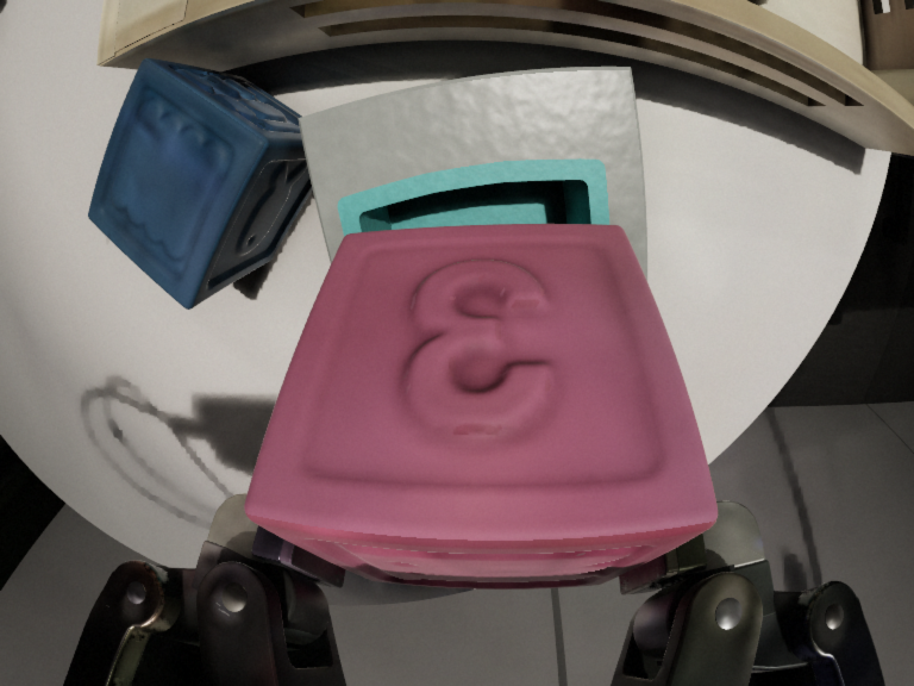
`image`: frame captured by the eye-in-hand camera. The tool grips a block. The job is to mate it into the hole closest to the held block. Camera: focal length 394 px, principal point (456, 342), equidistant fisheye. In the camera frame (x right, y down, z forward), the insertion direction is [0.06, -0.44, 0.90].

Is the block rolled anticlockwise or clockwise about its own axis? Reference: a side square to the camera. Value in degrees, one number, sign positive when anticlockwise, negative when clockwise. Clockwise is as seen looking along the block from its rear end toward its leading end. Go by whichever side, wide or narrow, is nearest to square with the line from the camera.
2
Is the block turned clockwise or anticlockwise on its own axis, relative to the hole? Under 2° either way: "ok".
Clockwise
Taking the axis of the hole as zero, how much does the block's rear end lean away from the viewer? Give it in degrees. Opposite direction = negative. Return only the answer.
23
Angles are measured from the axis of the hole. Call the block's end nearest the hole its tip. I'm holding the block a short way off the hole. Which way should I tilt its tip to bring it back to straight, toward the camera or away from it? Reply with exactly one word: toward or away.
away
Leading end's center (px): (487, 322)
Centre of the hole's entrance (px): (487, 300)
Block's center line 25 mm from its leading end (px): (485, 420)
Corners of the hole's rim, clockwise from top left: (356, 208), (586, 173), (595, 382), (405, 404)
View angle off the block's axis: 46°
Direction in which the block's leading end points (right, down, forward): [0.06, -0.76, 0.65]
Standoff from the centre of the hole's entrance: 14.4 mm
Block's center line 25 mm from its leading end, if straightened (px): (488, 380)
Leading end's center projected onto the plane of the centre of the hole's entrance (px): (486, 300)
